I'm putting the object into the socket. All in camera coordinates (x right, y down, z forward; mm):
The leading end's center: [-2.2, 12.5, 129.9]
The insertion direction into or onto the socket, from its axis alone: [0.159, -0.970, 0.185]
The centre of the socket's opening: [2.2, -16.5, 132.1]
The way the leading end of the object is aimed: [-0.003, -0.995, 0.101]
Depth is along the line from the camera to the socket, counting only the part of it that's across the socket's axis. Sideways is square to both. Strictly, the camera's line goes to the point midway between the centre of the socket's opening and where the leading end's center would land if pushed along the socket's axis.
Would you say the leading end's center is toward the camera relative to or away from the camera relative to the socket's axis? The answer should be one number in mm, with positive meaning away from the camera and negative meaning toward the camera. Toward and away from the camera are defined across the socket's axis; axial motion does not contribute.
+3.3

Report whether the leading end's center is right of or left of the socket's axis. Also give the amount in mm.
0.4 mm right

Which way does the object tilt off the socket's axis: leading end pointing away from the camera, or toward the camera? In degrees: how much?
4.8 degrees toward

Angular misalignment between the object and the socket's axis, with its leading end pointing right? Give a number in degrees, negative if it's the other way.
-9.4
